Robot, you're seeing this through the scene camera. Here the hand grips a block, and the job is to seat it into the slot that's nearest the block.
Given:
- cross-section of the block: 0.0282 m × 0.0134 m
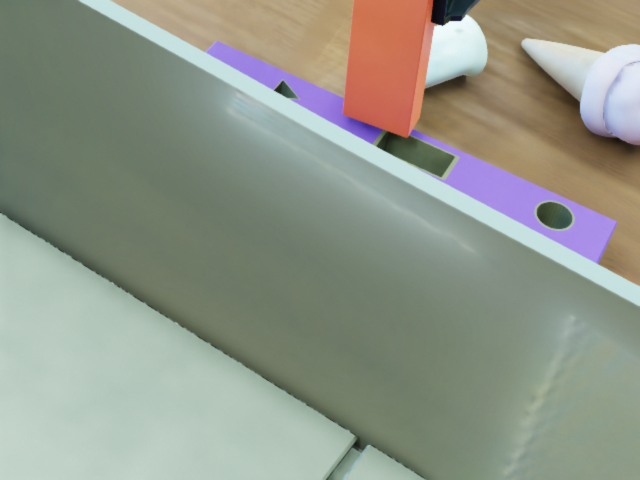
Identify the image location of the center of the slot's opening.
(415, 152)
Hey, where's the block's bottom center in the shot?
(381, 116)
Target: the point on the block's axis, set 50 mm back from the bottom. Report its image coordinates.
(393, 19)
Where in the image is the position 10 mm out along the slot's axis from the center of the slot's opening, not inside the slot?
(420, 133)
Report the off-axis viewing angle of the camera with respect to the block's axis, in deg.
45.7 deg
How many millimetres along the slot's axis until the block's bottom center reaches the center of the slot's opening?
4.1 mm
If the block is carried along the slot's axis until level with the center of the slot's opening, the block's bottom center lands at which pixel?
(379, 123)
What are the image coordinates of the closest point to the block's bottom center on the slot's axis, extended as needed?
(417, 144)
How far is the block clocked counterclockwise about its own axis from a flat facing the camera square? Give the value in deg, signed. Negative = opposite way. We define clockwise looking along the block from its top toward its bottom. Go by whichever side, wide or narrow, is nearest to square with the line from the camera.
-17.8
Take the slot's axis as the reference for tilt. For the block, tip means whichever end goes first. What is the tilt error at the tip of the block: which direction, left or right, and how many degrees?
Right, 4.1°
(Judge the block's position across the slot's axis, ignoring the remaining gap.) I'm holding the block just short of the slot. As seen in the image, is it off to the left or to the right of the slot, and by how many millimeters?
To the left, 16.6 mm
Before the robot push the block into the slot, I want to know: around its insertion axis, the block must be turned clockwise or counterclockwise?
Clockwise
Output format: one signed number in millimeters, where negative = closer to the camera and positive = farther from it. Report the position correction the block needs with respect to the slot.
-10.9
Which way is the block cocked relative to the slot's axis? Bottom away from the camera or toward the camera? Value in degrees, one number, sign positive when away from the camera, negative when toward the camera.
2.8
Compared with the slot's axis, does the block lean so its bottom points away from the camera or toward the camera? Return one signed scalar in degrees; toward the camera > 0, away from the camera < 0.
-2.8
